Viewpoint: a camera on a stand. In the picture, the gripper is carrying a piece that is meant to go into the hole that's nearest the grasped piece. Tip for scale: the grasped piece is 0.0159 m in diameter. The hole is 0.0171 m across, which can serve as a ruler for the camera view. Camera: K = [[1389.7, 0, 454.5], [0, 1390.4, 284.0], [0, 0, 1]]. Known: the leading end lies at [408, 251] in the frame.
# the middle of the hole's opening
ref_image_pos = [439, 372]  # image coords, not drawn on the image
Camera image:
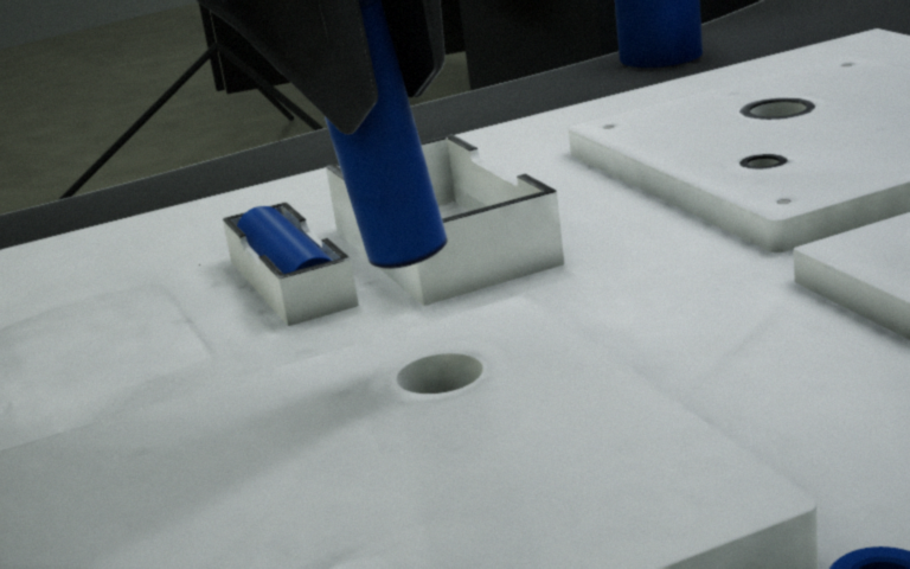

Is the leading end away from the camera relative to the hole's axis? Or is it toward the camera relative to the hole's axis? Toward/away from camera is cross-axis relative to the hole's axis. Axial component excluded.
away
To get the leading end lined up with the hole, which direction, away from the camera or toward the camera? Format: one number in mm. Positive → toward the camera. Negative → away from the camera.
3.5
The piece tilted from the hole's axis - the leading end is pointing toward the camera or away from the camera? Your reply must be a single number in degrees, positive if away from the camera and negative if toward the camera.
0
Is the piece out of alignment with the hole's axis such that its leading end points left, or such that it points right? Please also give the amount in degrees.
right, 7 degrees
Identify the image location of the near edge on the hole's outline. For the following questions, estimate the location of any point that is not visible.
[442, 392]
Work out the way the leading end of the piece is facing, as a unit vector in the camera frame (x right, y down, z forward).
[0.25, 0.89, 0.38]
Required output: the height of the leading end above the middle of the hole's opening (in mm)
25.1 mm
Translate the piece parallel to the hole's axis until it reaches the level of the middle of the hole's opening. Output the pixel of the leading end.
[426, 367]
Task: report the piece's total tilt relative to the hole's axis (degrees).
7 degrees
